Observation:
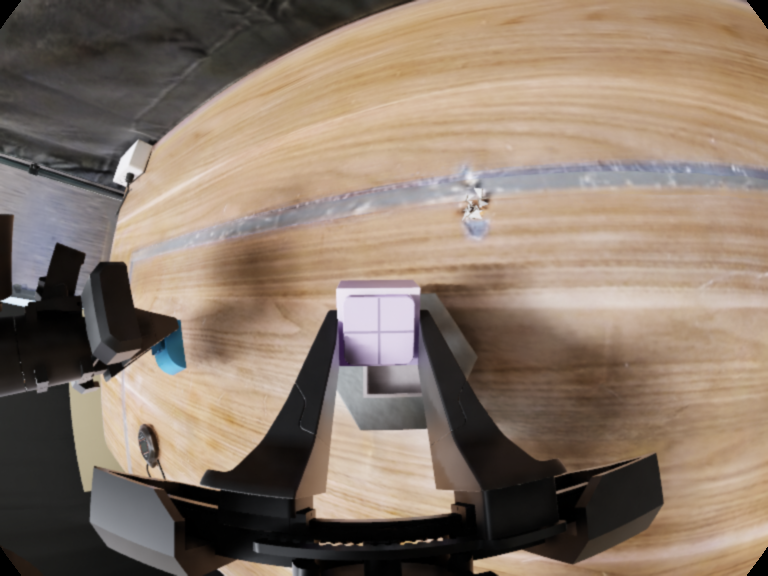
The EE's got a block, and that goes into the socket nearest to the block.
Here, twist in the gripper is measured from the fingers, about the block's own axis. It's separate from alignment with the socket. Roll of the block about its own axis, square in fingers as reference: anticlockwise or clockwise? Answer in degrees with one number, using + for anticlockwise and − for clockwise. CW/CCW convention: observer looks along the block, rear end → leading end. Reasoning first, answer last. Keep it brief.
Across its leading end, its midline runs from (341, 315) to (412, 314)
Square in the fingers, that would run from (341, 315) to (412, 314)
So it's rolled about 0°
=> 0

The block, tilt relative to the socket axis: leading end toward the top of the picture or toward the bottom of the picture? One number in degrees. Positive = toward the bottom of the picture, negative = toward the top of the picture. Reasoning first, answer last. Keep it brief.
Leading end at (377, 315)
20 mm back along its center line: (378, 329)
If it were straight, that would be at (375, 303)
The difference has a component of 24.5 px toward the bottom of the picture
At about 2.56 px/mm, that's 24.5 / 2.56 = 9.6 mm
Its rear end leans asin(9.6 / 20) = 29° that way, so its leading end points toward the top of the picture
=> -29

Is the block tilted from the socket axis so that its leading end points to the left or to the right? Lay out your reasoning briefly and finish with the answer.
Leading end at (377, 315)
20 mm back along its center line: (378, 329)
If it were straight, that would be at (375, 303)
The difference has a component of 3.4 px to the right
At about 2.63 px/mm, that's 3.4 / 2.63 = 1.3 mm
Its rear end leans asin(1.3 / 20) = 4° that way, so its leading end points to the left
=> Left

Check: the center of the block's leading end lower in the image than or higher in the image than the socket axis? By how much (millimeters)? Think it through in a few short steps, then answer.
Leading end at (377, 315), socket at (399, 360)
Gap along the axis ≈ 28.0 mm
Pushed straight in, it lands at (378, 327)
Its miss has a component of 33.2 px toward the top of the picture
Scale that way ≈ 1.9 px/mm
Offset = 33.2 / 1.9 = 17.5 mm
=> 17.5 mm higher

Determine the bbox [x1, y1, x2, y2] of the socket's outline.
[366, 327, 434, 394]

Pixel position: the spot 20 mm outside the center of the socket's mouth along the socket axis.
(401, 356)

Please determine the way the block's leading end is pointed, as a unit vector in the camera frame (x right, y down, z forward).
[-0.05, -0.18, 0.98]
